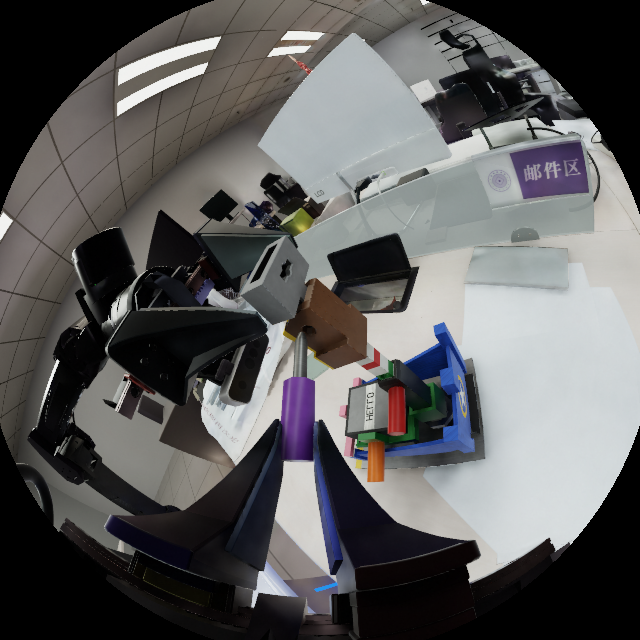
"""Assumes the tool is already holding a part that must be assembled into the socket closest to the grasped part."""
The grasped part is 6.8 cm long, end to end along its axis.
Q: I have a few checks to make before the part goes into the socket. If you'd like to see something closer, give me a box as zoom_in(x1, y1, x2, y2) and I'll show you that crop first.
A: zoom_in(240, 300, 340, 400)
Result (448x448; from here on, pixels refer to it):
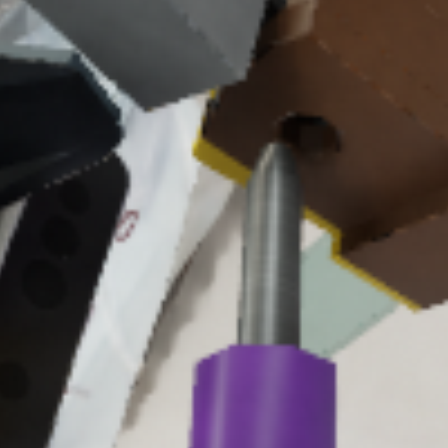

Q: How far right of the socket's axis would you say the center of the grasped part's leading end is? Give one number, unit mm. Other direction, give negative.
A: -3.4

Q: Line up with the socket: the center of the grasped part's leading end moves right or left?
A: right

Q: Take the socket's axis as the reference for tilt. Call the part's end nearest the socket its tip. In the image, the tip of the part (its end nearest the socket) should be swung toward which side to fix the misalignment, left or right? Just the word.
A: right

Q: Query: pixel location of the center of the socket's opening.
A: [307, 136]

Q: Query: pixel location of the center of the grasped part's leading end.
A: [276, 149]

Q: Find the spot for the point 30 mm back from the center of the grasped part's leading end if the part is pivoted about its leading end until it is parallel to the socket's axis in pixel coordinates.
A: [227, 366]

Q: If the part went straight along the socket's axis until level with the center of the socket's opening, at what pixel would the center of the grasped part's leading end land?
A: [280, 132]

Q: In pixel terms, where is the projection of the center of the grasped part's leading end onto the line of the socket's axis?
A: [303, 153]
